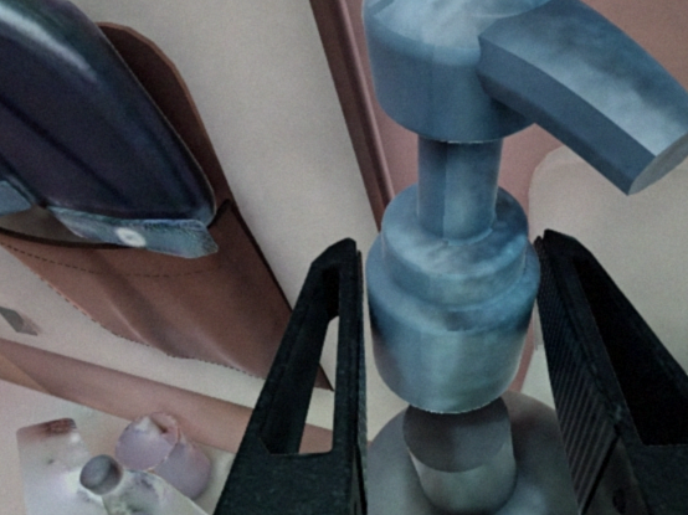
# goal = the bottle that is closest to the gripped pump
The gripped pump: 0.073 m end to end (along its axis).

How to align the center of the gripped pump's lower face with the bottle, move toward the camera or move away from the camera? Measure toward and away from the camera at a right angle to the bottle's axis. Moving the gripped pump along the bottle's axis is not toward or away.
toward
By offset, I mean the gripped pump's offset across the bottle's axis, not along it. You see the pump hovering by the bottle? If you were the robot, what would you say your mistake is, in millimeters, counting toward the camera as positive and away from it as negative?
-6.3 mm
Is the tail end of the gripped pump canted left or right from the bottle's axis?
right
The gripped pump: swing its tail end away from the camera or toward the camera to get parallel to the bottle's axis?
away
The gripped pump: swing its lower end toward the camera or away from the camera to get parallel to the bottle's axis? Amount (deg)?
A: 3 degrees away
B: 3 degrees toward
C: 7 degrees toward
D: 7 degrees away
B
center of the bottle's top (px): (455, 422)
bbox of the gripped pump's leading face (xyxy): [373, 294, 519, 414]
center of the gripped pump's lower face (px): (446, 350)
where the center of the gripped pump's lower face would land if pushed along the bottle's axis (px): (457, 397)
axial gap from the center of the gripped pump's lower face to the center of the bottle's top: 18.4 mm
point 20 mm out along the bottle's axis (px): (442, 373)
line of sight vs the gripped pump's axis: 35 degrees
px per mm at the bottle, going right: 4.5
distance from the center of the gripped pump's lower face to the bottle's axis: 6.5 mm
